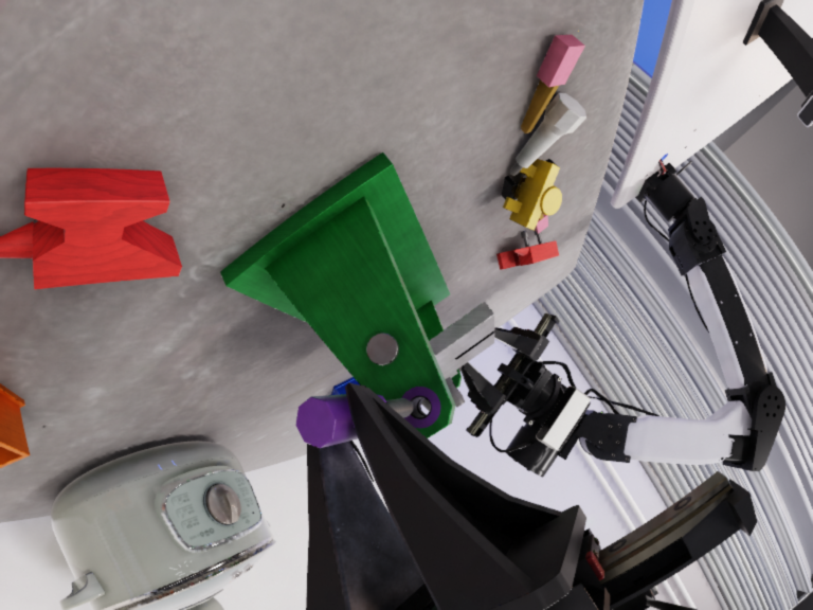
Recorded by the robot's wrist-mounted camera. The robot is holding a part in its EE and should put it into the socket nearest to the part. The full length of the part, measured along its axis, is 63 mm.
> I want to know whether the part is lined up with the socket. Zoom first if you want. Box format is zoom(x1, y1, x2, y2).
zoom(340, 340, 450, 450)
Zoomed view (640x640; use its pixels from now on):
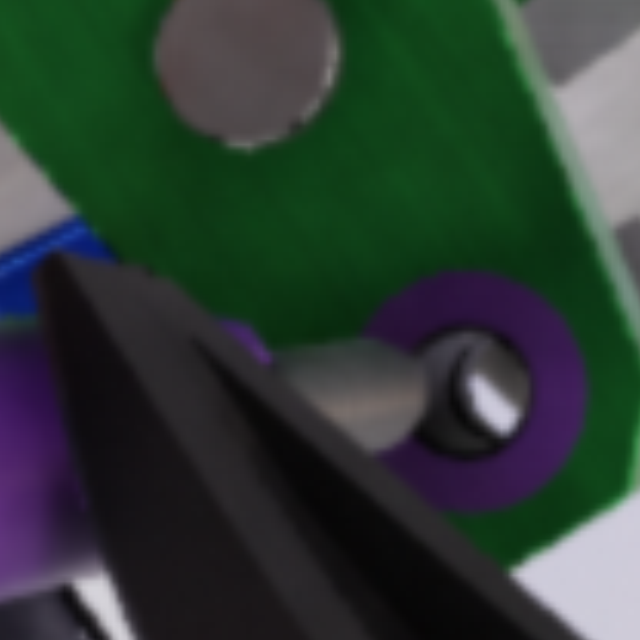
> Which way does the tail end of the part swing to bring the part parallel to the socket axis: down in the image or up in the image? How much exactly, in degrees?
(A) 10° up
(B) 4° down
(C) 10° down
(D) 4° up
D
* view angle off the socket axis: 11°
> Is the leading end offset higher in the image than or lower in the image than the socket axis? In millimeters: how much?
0.2 mm higher
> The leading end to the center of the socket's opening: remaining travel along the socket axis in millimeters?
Can't tell exactly when looking along the axis: roughly 0 to 18 mm. A side view would help.
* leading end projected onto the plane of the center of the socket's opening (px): (406, 389)
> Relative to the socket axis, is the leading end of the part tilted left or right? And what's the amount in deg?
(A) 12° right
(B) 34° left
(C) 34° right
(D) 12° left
A
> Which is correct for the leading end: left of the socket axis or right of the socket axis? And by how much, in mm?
4.5 mm left
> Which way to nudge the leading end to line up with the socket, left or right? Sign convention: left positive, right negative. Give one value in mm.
-4.5
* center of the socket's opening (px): (466, 392)
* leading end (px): (392, 390)
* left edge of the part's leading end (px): (351, 389)
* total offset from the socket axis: 4.5 mm
